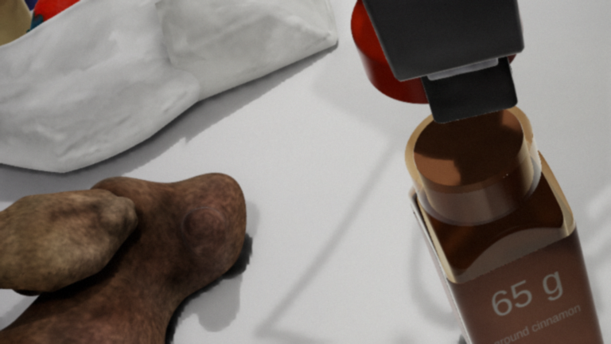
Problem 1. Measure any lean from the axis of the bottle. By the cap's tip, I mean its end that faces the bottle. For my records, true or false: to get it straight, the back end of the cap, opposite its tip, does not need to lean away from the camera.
False

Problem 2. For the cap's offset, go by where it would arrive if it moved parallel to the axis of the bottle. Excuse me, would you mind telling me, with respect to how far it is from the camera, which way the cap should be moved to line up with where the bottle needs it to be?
Nearer the camera

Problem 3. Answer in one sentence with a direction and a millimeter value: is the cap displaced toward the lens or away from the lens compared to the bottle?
It is displaced 3.2 mm away from the lens.

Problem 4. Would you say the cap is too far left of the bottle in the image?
No

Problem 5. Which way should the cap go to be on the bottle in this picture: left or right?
left
